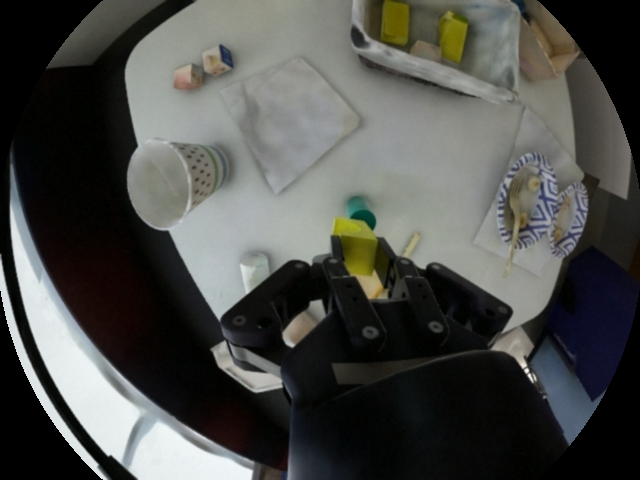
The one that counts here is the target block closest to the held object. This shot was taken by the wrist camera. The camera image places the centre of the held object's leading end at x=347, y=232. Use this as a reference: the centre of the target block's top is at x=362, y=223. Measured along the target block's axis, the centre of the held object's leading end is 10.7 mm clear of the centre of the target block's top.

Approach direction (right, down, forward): [0.05, -0.42, 0.91]
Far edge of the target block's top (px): x=365, y=235
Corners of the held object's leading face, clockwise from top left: x=334, y=216, x=364, y=220, x=358, y=248, x=329, y=244

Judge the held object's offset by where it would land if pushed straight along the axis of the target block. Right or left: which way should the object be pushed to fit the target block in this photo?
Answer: It should be pushed to the right.
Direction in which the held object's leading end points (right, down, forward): [-0.01, -0.32, 0.95]

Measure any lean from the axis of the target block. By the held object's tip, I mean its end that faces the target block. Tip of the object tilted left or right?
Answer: Left

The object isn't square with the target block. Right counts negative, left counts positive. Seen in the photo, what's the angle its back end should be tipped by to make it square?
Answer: 5°

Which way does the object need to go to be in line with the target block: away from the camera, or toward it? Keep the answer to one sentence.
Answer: It needs to go toward the camera.

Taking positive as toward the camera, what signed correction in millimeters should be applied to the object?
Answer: +2 mm

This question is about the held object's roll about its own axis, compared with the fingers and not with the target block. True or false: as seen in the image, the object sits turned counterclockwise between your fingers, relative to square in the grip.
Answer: False

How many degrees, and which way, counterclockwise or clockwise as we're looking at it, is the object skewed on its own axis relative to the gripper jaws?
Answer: 6 degrees clockwise
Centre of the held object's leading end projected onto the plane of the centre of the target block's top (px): x=346, y=228

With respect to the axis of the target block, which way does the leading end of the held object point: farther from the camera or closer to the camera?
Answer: Farther
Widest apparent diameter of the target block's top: 28 px
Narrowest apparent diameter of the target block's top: 26 px
